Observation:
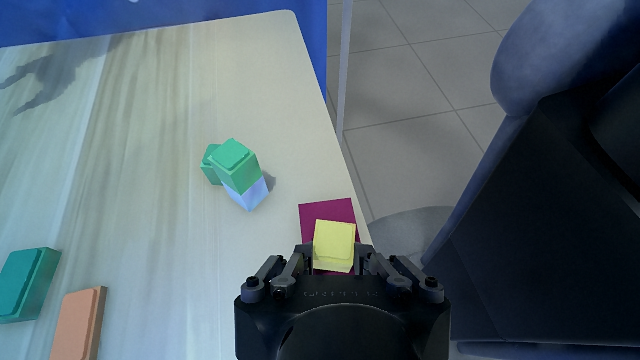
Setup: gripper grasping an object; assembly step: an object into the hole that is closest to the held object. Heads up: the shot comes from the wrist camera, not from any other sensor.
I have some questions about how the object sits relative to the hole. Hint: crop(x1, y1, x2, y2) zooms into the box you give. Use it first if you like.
crop(280, 210, 380, 310)
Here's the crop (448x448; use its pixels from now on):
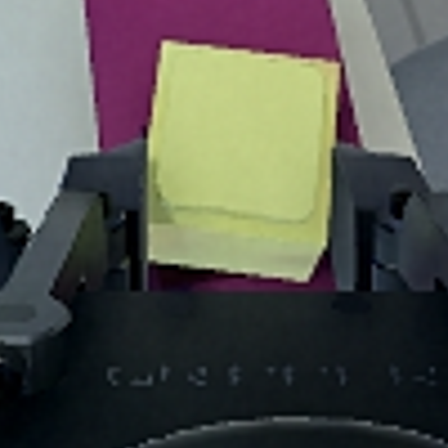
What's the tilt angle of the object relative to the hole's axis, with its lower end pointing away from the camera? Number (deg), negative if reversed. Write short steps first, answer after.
Lower end at [234, 188]
30 mm back along its center line: [239, 151]
If it were straight, that would be at [238, 137]
The difference has a component of 13.5 px nearer to the camera
At about 5.45 px/mm, that's 13.5 / 5.45 = 2.5 mm
Its back end leans asin(2.5 / 30) = 5° that way, so its lower end points further from the camera
Answer: 5
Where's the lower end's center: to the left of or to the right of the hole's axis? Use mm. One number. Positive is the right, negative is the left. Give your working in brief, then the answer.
Lower end at [234, 188], hole at [230, 193]
Gap along the axis ≈ 2.8 mm
Pushed straight in, it lands at [234, 193]
Its miss has a component of 3.5 px to the right
Scale that way ≈ 5.0 px/mm
Offset = 3.5 / 5.0 = 0.7 mm
Answer: 0.7
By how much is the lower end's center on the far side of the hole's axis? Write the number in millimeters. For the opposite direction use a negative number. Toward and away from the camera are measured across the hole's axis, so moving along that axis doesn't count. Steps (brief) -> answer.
Lower end at [234, 188], hole at [230, 193]
Gap along the axis ≈ 2.8 mm
Pushed straight in, it lands at [234, 193]
Its miss has a component of 1.1 px further from the camera
Scale that way ≈ 4.93 px/mm
Offset = 1.1 / 4.93 = 0.2 mm
Answer: 0.2
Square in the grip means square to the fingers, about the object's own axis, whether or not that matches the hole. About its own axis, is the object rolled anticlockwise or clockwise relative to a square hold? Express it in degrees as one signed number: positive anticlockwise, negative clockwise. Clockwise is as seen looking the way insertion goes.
-7
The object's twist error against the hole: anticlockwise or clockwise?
The twist error is clockwise.
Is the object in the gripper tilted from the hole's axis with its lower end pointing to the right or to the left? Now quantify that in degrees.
1 degree left
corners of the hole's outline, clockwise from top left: [139, 127], [295, 106], [327, 264], [159, 288]
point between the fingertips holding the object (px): [232, 145]
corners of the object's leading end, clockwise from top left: [165, 102], [319, 120], [307, 281], [144, 260]
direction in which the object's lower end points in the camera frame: [0.01, 0.46, 0.89]
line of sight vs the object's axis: 13 degrees
